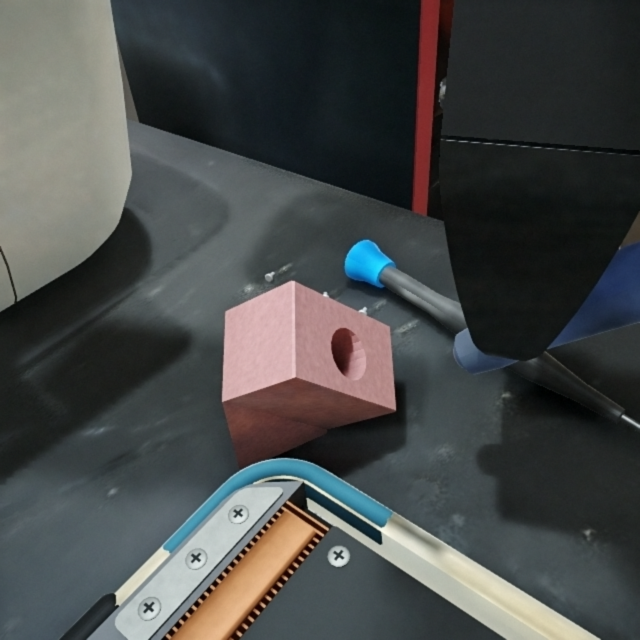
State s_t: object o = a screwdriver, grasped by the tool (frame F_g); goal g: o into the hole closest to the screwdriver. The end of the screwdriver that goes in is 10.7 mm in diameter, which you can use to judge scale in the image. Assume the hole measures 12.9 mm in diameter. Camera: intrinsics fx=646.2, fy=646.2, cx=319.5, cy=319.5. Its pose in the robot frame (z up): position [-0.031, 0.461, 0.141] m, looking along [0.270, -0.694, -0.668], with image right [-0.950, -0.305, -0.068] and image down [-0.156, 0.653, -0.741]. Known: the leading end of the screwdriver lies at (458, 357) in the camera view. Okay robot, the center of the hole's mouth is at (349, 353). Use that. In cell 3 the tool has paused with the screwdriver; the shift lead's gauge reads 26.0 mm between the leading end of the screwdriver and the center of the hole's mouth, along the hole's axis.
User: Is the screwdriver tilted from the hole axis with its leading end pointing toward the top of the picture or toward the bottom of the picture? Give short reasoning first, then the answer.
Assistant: Leading end at (458, 357)
30 mm back along its center line: (595, 300)
If it were straight, that would be at (598, 315)
The difference has a component of 14.8 px toward the top of the picture
At about 5.34 px/mm, that's 14.8 / 5.34 = 2.8 mm
Its rear end leans asin(2.8 / 30) = 5° that way, so its leading end points toward the bottom of the picture
Final answer: Down
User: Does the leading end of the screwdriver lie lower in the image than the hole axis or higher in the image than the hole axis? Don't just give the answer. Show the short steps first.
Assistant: Leading end at (458, 357), hole at (349, 353)
Gap along the axis ≈ 26.0 mm
Pushed straight in, it lands at (363, 385)
Its miss has a component of 35.0 px toward the bottom of the picture
Scale that way ≈ 4.21 px/mm
Offset = 35.0 / 4.21 = 8.3 mm
Final answer: Lower
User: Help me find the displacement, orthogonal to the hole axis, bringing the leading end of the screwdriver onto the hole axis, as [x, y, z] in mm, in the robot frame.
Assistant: [4.4, -3.5, 6.3]
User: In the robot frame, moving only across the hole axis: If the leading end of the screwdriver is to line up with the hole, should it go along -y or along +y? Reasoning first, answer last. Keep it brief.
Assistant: Move toward the bottom of the picture ≈ -8.3 mm, along [-0.46, 0.59, -0.66]
Move to the far side ≈ -1.7 mm, along [-0.34, -0.81, -0.48]
y: -8.3 × 0.59 + -1.7 × -0.81 = -3.5 mm
Final answer: -y
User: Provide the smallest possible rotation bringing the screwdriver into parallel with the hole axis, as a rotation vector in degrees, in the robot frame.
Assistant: [-4, -2, -6]
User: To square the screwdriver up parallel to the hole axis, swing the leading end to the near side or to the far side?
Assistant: Far side
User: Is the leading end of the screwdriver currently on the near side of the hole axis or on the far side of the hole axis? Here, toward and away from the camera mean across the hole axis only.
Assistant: Far side
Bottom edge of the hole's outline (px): (357, 380)
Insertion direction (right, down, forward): [-0.74, 0.30, 0.60]
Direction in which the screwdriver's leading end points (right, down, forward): [-0.75, 0.39, 0.53]
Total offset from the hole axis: 8.5 mm
